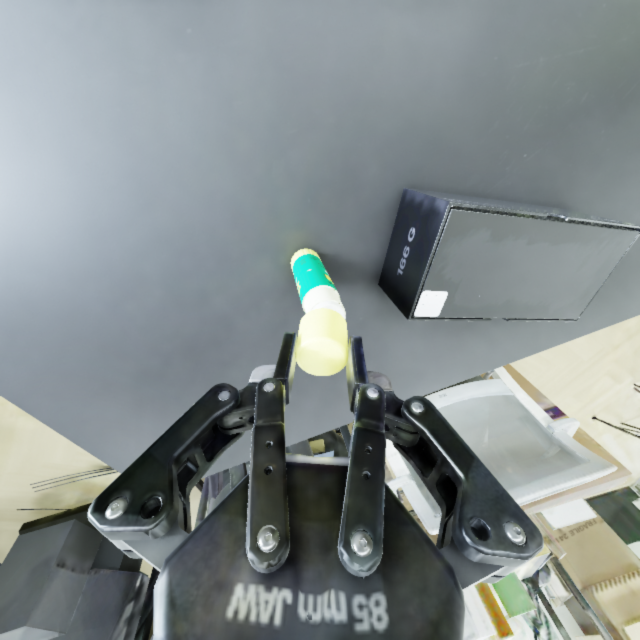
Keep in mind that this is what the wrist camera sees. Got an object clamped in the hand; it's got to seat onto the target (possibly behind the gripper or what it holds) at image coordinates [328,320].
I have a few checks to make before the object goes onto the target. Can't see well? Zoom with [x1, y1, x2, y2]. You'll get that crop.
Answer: [260, 280, 370, 390]
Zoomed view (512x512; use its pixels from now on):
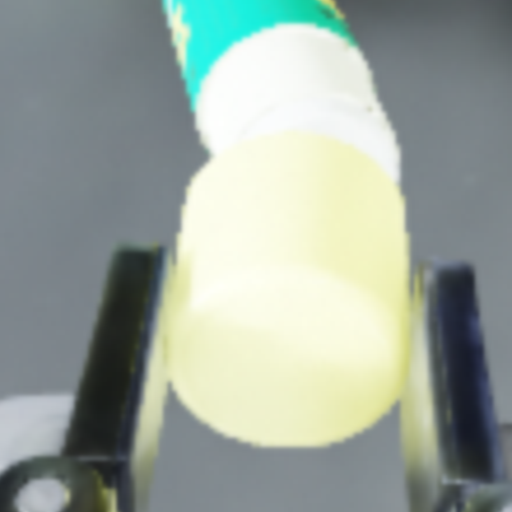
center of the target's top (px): [318, 188]
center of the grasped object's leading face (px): [294, 220]
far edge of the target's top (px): [341, 250]
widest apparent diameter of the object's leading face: 219 px
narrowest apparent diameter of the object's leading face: 172 px
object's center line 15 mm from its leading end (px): [290, 291]
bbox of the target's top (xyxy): [235, 115, 400, 256]
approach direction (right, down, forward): [-0.19, -0.53, 0.83]
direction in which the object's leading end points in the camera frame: [0.04, -0.60, 0.80]
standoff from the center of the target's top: 11 mm
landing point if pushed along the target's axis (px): [280, 181]
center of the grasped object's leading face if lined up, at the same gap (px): [334, 227]
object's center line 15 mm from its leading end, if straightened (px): [317, 284]

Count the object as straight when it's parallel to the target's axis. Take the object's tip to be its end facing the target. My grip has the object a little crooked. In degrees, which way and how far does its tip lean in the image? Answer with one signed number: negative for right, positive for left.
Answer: -14°

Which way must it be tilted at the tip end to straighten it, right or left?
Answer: left

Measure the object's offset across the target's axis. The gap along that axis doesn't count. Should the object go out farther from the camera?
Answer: Yes

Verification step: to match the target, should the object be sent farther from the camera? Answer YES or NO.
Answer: YES
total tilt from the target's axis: 14°
